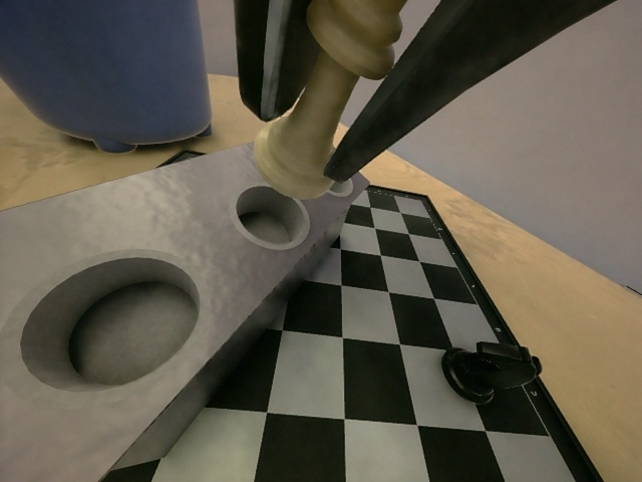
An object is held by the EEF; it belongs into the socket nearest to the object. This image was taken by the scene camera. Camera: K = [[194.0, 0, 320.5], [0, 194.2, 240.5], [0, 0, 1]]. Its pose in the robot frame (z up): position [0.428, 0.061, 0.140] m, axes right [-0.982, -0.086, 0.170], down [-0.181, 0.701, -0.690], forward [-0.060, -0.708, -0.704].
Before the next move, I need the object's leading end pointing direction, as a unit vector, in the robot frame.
[0.29, -0.31, -0.90]

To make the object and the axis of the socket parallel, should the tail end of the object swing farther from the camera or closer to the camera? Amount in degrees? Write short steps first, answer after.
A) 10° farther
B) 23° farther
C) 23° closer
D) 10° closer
If it were straight, the object would be seen about 56° from end-on
It's seen about 46° from end-on
Its tail end leans 56 - 46 = 10° closer to the camera, so its leading end points farther from the camera
Answer: A
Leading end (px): (295, 164)
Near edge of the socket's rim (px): (259, 239)
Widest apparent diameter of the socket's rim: 73 px
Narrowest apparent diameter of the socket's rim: 53 px
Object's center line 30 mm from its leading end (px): (344, 55)
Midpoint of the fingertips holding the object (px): (315, 123)
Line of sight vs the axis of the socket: 41°
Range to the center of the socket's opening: 8.4 cm
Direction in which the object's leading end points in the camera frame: [-0.42, 0.35, 0.84]

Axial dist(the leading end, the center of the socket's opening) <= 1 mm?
No
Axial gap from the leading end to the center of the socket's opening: 25.6 mm
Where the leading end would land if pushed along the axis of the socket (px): (271, 212)
